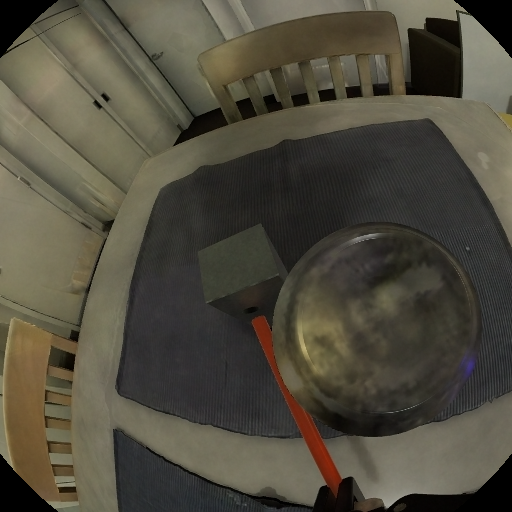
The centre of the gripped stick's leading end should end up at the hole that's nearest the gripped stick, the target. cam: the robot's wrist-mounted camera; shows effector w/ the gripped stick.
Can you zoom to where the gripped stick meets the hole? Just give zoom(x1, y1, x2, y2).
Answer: zoom(210, 270, 310, 370)
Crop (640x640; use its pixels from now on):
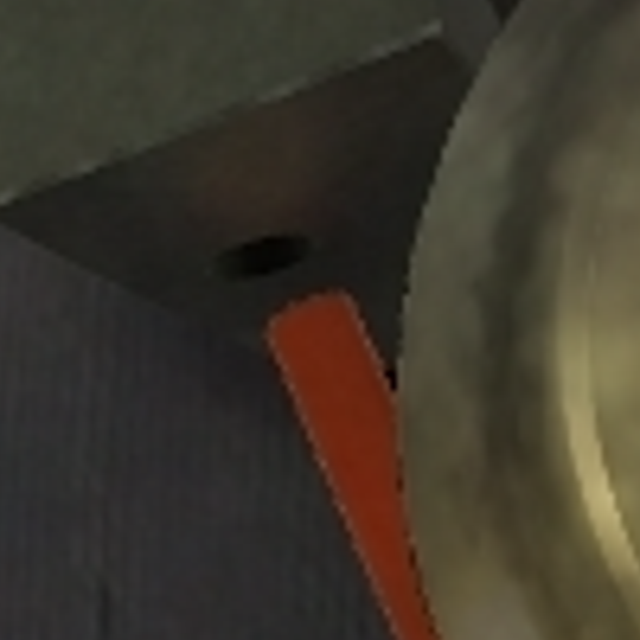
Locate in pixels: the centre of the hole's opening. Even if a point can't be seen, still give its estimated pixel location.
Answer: (263, 257)
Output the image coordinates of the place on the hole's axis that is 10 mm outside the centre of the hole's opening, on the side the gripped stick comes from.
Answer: (290, 359)
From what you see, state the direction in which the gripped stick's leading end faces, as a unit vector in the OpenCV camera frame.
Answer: [-0.37, -0.74, 0.57]
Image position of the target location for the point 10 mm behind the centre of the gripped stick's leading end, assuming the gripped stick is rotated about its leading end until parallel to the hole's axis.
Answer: (337, 418)
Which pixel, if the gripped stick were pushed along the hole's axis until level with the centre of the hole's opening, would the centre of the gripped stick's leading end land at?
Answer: (289, 250)
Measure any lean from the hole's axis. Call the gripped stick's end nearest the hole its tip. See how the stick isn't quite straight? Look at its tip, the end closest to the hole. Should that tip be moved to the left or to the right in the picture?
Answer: Right
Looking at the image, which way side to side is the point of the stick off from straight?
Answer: Left
